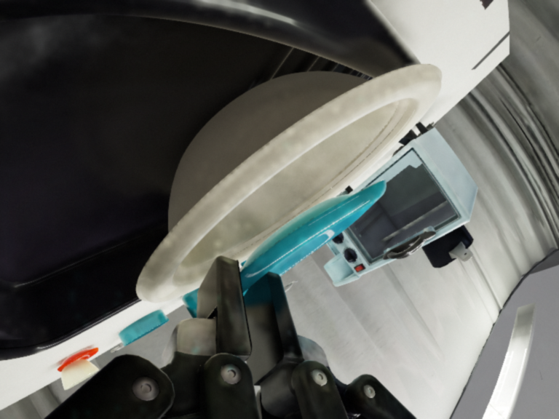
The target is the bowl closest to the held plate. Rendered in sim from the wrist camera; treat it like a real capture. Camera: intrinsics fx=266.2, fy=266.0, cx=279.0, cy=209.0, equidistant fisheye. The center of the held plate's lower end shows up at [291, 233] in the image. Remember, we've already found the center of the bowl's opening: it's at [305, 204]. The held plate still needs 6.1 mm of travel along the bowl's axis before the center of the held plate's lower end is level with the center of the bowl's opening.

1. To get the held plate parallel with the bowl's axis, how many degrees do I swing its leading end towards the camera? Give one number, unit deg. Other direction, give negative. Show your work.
If it were straight, the held plate would be seen about 87° from end-on
It's seen about 81° from end-on
Its tail end leans 87 - 81 = 6° nearer to the camera, so its leading end points further from the camera
Answer: +6
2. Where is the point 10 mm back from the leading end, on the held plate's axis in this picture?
[303, 249]
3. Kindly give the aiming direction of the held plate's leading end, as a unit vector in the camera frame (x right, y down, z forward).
[-0.57, -0.78, 0.26]
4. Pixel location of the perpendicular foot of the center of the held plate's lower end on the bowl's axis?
[313, 215]
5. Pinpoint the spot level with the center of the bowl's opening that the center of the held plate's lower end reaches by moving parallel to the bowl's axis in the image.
[284, 223]
